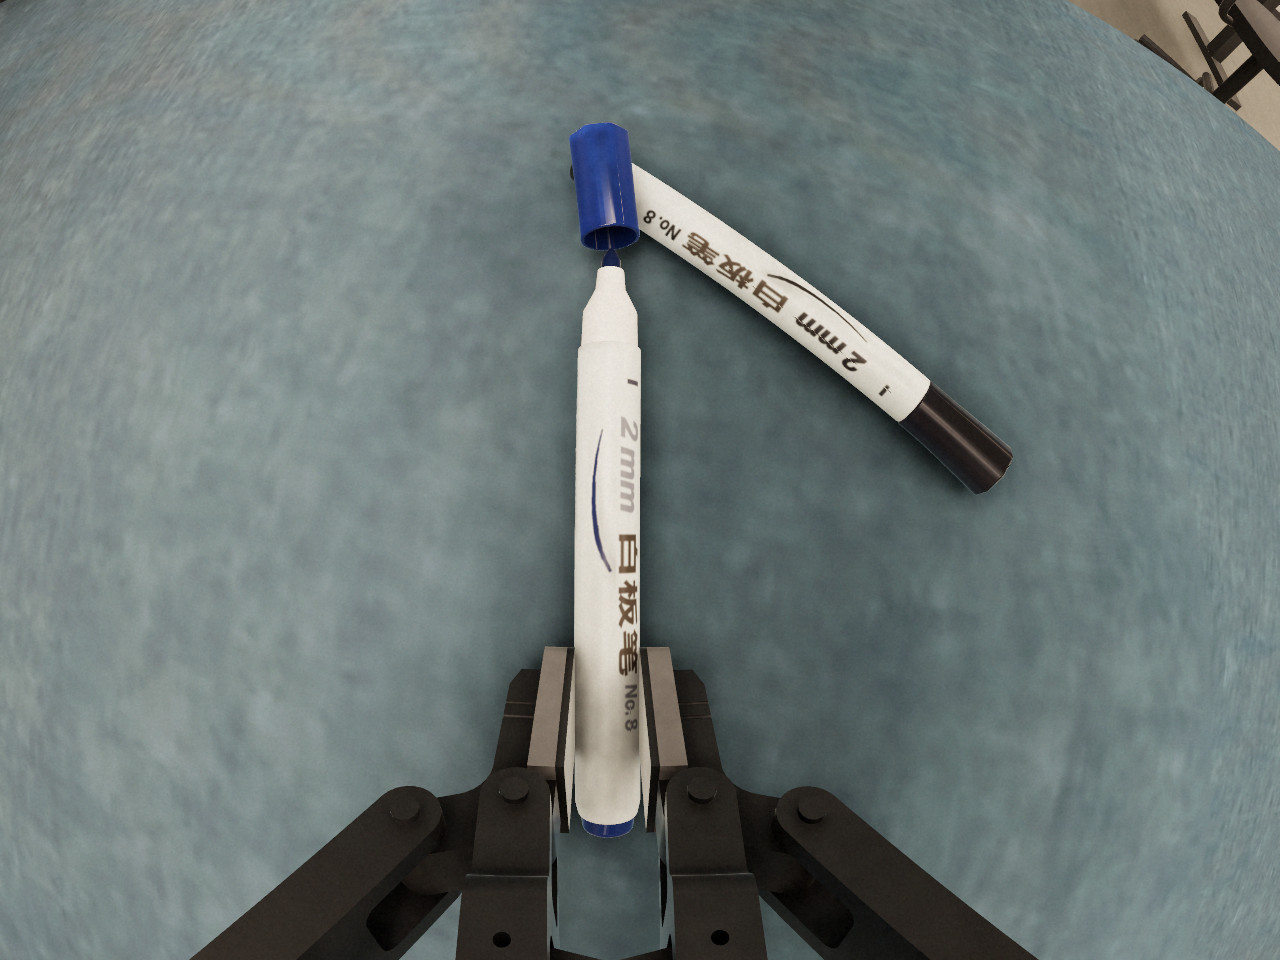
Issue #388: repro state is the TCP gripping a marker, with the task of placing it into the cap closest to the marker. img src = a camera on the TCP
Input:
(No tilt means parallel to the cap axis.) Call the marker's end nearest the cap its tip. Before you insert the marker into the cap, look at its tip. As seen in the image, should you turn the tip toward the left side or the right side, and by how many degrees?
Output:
The left side, 7 degrees

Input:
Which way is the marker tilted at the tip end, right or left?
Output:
Right
